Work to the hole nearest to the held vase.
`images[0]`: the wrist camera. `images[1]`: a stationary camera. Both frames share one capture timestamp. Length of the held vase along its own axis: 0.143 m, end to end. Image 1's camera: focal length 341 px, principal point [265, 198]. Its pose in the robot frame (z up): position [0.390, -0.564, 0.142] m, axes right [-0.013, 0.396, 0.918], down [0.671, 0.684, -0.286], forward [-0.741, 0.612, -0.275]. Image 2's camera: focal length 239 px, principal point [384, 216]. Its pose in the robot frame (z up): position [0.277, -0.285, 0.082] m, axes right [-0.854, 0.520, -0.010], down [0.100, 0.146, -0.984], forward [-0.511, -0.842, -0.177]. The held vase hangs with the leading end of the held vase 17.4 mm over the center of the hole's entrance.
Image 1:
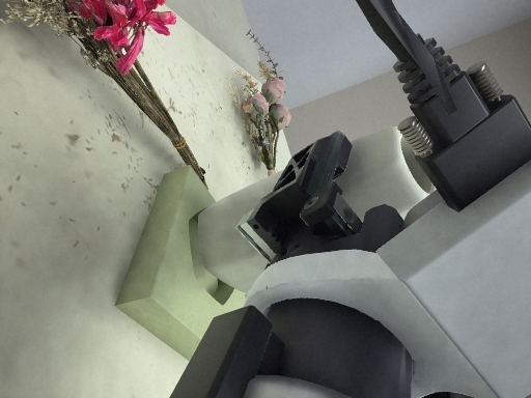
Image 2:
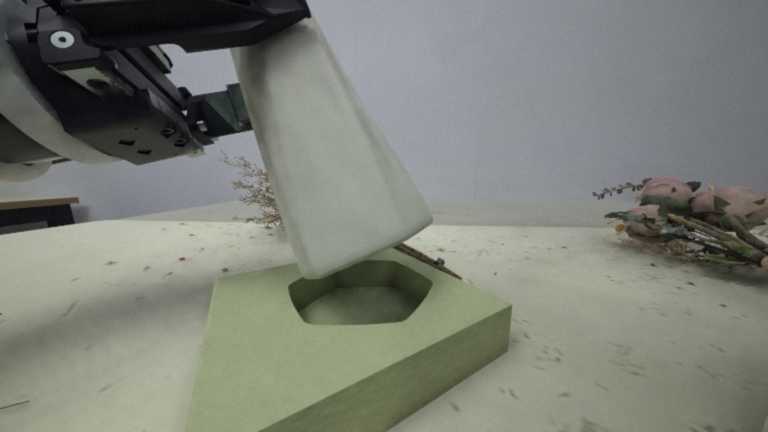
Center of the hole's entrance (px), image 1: [215, 253]
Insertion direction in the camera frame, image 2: [0.01, 0.98, 0.18]
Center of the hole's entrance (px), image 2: [361, 283]
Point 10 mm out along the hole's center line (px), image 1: [227, 250]
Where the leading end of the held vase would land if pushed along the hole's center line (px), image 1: [216, 248]
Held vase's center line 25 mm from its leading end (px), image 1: [258, 233]
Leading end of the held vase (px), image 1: [236, 242]
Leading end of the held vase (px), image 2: [369, 250]
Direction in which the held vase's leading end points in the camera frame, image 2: [0.40, 0.91, -0.03]
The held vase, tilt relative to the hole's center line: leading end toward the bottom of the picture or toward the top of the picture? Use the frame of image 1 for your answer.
Down
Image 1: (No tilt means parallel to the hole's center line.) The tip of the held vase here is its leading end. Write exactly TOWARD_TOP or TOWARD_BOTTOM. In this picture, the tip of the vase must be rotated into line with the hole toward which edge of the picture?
TOWARD_TOP
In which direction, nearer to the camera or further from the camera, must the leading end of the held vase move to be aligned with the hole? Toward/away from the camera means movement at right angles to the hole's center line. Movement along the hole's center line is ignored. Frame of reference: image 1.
Nearer
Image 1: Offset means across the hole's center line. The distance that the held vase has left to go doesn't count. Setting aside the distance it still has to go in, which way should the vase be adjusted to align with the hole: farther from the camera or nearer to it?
Nearer
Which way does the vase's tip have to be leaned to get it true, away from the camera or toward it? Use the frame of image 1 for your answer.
Toward
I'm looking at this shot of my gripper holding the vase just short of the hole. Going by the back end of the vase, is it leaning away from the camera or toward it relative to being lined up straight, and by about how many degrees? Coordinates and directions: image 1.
Toward the camera, 26°
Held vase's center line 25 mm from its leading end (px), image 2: [350, 207]
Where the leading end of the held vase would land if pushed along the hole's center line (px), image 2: [370, 281]
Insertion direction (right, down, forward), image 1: [-0.92, 0.29, 0.27]
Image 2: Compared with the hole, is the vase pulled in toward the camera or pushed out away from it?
Pushed out
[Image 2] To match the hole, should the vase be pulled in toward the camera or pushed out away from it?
Pulled in
